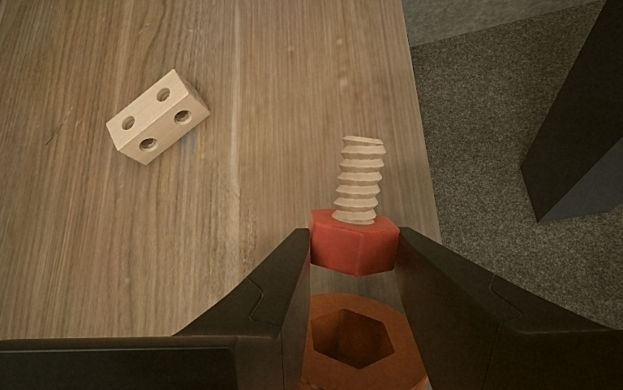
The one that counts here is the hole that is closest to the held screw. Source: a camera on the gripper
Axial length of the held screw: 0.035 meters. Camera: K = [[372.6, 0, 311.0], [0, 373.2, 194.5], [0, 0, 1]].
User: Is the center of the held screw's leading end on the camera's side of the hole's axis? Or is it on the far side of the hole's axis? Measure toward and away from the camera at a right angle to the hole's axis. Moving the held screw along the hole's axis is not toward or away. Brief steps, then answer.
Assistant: Leading end at (347, 258), hole at (351, 335)
Gap along the axis ≈ 37.9 mm
Pushed straight in, it lands at (331, 364)
Its miss has a component of 32.1 px towards the camera
Scale that way ≈ 1.96 px/mm
Offset = 32.1 / 1.96 = 16.4 mm
Final answer: Camera's side
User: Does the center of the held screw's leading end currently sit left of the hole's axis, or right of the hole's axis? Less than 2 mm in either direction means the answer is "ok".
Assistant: Left
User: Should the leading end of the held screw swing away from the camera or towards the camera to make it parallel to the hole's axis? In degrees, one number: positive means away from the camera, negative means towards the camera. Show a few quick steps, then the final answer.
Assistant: Leading end at (347, 258)
30 mm back along its center line: (362, 156)
If it were straight, that would be at (362, 158)
The difference has a component of 2.3 px away from the camera
At about 0.68 px/mm, that's 2.3 / 0.68 = 3.4 mm
Its rear end leans asin(3.4 / 30) = 7° that way, so its leading end points towards the camera
Final answer: 7
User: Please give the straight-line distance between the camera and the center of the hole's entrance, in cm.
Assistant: 14.5 cm
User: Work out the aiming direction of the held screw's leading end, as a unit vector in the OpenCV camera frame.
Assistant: [-0.12, 0.97, 0.19]
